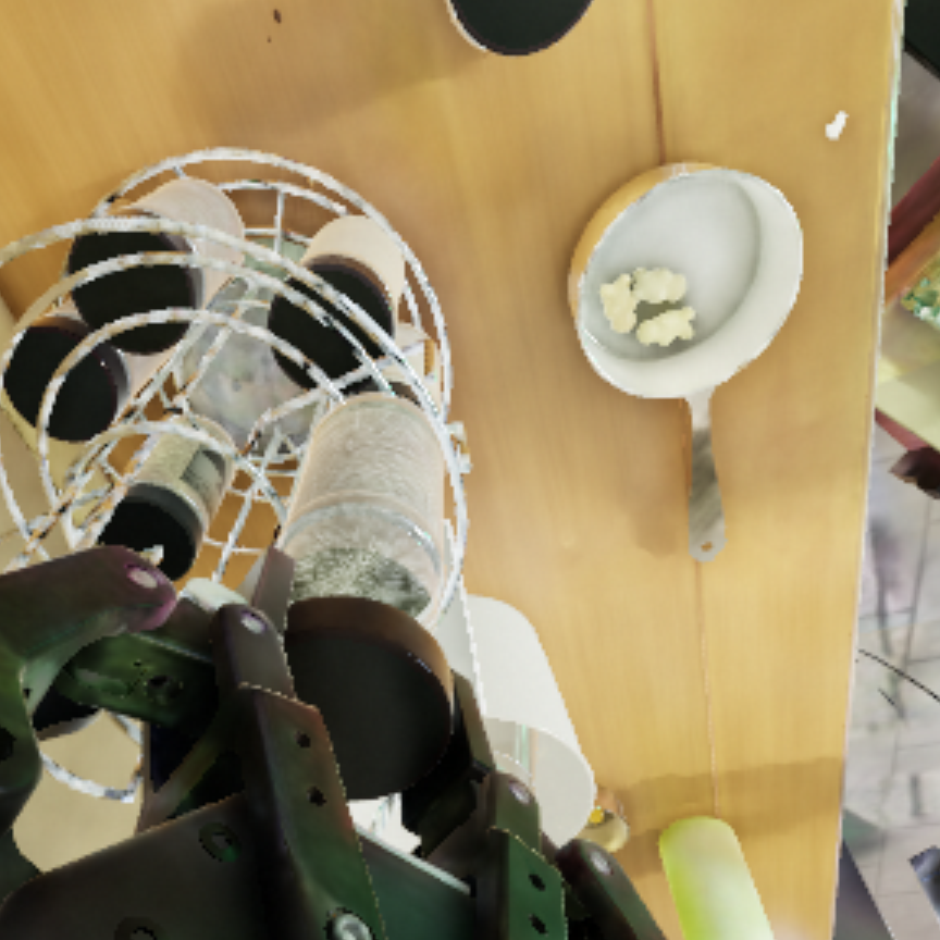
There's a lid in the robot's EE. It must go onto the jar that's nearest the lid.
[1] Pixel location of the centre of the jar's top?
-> (356, 585)

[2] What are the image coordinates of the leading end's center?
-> (345, 684)

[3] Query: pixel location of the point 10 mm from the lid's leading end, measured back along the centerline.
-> (340, 715)

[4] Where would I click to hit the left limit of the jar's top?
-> (269, 571)

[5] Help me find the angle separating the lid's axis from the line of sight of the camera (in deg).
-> 38.4

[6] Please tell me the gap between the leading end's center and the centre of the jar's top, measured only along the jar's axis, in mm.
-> 36.2

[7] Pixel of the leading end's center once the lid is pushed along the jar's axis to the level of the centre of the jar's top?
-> (360, 586)

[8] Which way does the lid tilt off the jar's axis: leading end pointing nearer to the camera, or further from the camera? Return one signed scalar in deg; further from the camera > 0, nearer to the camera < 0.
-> 4.6

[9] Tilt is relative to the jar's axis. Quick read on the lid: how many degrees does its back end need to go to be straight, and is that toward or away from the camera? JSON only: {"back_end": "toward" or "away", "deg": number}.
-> {"back_end": "away", "deg": 4.6}
